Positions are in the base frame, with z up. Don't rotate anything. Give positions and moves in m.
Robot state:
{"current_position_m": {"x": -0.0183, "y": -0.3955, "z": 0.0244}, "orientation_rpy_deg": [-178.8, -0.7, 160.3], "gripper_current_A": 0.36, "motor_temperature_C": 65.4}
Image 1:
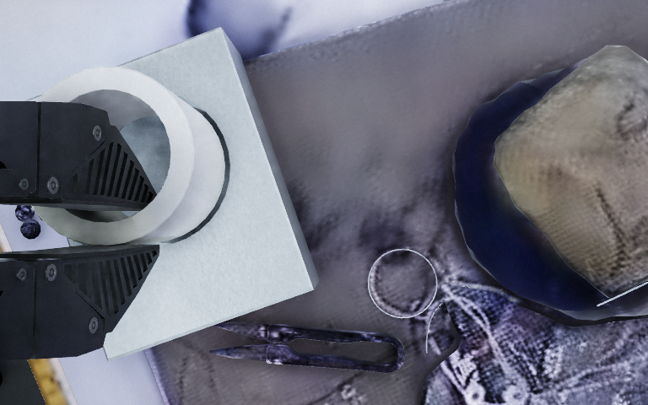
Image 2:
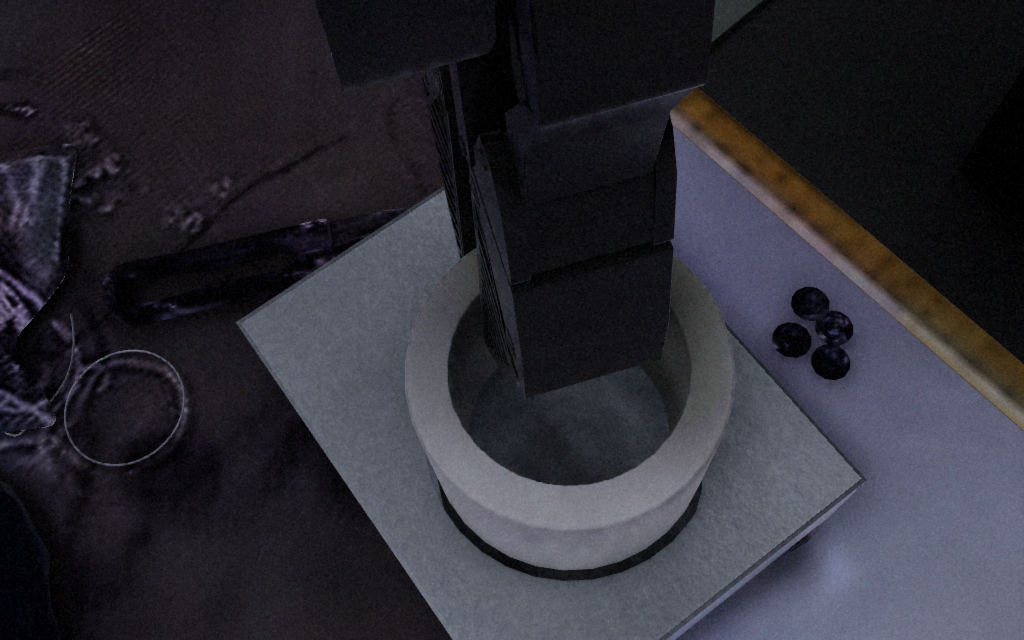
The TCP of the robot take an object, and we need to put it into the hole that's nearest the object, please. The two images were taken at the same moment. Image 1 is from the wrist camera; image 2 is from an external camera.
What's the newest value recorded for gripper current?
0.36 A
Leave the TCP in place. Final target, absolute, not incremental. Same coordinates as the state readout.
{"x": -0.0183, "y": -0.3955, "z": 0.0244}
